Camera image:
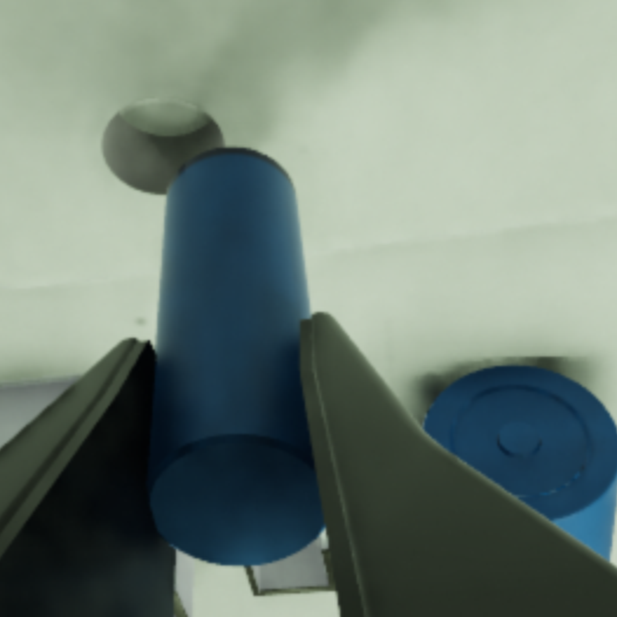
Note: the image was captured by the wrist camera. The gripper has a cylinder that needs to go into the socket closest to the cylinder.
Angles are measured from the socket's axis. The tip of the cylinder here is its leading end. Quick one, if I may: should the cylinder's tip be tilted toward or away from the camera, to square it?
Toward
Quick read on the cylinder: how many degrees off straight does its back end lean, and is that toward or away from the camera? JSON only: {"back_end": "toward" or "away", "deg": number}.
{"back_end": "toward", "deg": 10}
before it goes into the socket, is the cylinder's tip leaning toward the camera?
no
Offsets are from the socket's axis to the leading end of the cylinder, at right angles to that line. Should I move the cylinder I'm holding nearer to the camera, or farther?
I should move it farther.
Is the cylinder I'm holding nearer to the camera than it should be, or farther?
It's nearer than it should be.
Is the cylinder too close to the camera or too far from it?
Too close
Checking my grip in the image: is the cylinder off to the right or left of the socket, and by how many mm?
Right, 9 mm
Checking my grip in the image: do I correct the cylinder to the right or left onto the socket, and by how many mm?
Left, 9 mm
